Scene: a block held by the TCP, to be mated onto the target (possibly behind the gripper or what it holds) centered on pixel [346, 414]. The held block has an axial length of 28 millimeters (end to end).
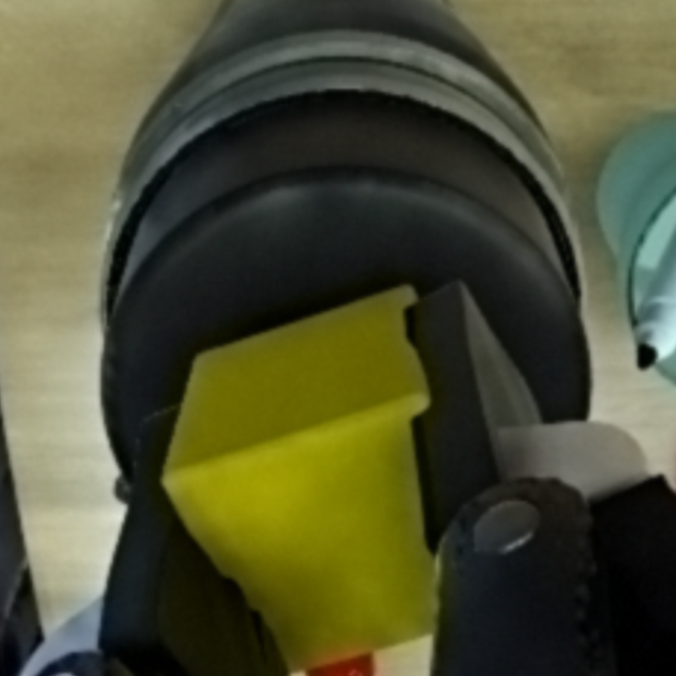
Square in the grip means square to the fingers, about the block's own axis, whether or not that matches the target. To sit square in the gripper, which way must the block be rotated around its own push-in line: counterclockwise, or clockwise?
It must be rotated counterclockwise, by 6.4 degrees.
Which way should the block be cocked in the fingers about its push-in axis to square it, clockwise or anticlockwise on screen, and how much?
anticlockwise, 6.4°
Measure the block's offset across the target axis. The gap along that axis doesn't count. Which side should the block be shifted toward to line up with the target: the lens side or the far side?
the far side
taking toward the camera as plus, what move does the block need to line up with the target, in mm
-5.3 mm
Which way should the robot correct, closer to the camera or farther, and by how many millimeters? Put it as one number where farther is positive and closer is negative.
+5.3 mm
